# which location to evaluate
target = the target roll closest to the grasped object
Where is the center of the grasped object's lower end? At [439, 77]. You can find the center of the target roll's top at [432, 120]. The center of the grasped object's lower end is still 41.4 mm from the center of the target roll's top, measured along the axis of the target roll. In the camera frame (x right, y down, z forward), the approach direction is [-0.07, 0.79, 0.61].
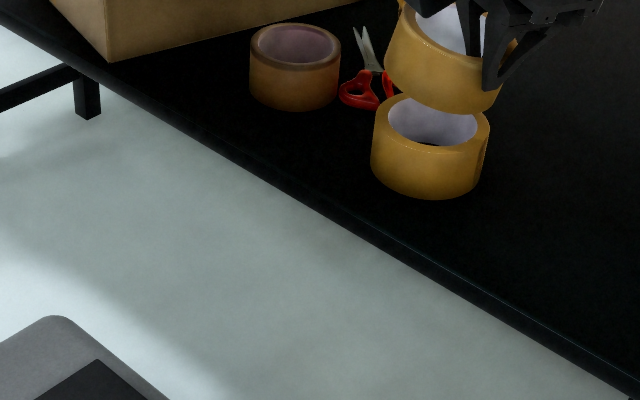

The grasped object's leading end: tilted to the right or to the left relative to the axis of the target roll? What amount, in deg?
12 degrees left
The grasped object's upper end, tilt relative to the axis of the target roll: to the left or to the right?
right
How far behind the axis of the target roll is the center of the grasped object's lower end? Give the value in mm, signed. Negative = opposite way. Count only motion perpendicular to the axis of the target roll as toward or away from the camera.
-0.5
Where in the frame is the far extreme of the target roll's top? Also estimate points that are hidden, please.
[437, 91]
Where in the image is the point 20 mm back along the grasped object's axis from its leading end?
[448, 57]
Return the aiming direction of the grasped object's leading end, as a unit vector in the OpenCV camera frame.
[-0.27, 0.72, 0.64]
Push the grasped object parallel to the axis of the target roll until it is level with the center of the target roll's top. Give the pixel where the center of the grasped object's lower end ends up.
[432, 120]
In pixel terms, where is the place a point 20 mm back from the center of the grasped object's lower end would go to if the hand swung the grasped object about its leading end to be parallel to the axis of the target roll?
[443, 56]
